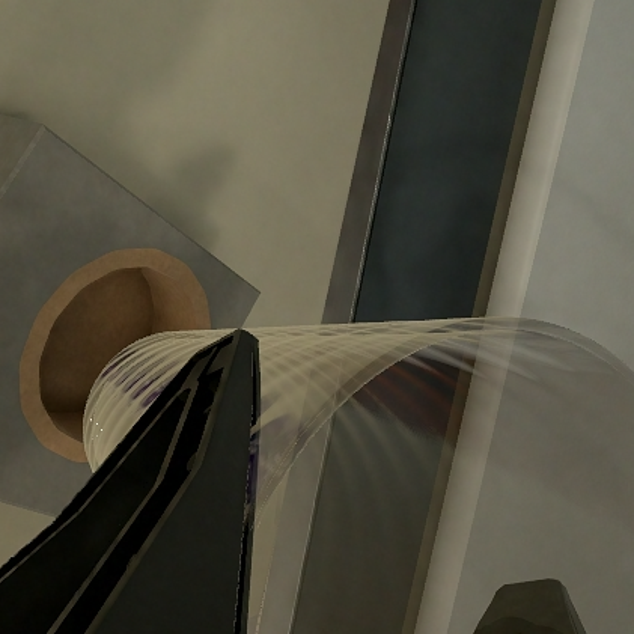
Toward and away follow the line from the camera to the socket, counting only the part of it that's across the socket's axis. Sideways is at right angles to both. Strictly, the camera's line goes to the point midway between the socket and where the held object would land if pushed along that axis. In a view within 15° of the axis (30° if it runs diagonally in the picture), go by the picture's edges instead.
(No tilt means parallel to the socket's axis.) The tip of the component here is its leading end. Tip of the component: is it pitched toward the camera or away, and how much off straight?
Away, 25°

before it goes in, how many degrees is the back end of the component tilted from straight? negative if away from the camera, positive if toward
+25°

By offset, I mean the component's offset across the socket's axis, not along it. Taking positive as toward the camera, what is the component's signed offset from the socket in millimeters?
-9.4 mm

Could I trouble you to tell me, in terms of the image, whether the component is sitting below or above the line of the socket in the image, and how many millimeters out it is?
Below, 9.3 mm

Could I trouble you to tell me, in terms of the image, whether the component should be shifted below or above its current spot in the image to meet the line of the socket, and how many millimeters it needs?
Above, 9.3 mm

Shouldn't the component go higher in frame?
Yes
